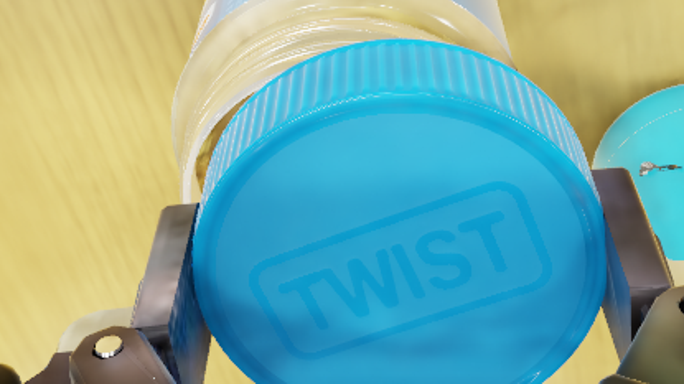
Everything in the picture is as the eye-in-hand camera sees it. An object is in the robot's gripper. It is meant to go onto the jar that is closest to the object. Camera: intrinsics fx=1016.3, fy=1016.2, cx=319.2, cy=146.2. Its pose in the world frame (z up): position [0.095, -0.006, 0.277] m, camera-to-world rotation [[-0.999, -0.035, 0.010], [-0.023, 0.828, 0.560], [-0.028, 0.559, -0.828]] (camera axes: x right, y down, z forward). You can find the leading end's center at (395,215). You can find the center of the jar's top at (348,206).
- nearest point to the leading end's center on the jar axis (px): (348,219)
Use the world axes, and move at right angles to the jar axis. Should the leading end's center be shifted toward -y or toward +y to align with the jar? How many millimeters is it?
1 mm +y
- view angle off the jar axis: 37°
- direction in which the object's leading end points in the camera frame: [0.03, -0.50, 0.87]
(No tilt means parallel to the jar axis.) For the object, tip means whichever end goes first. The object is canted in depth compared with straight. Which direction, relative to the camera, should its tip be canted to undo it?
Toward the camera
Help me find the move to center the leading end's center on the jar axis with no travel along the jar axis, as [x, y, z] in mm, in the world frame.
[8.7, 1.3, 0.0]
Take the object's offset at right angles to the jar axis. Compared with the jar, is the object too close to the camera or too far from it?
Too close
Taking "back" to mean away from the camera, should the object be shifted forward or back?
back
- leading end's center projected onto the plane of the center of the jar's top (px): (394,202)
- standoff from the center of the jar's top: 4 mm
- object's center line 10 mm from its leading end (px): (397,246)
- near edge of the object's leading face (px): (393,37)
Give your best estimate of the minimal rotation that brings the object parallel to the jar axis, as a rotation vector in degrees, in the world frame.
[-4, 0, 0]
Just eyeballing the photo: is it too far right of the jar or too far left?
It's too far right.
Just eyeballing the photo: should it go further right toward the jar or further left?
It should go further left.
